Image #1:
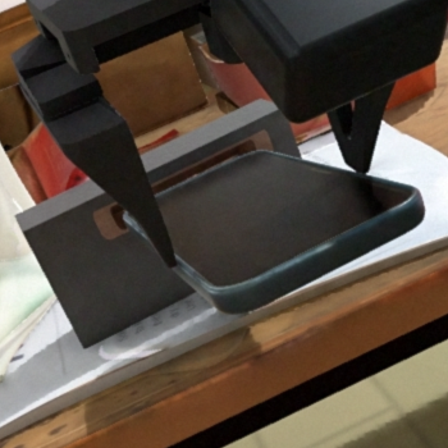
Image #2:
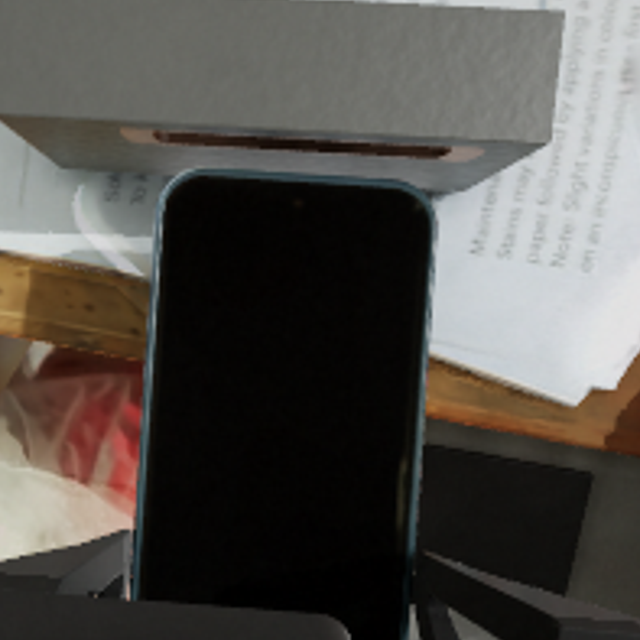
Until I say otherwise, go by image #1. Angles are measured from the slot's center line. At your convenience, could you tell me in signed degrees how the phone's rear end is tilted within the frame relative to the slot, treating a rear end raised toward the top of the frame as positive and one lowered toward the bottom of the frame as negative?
+5°
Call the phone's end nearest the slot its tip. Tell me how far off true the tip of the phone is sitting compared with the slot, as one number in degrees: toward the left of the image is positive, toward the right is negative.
-2°
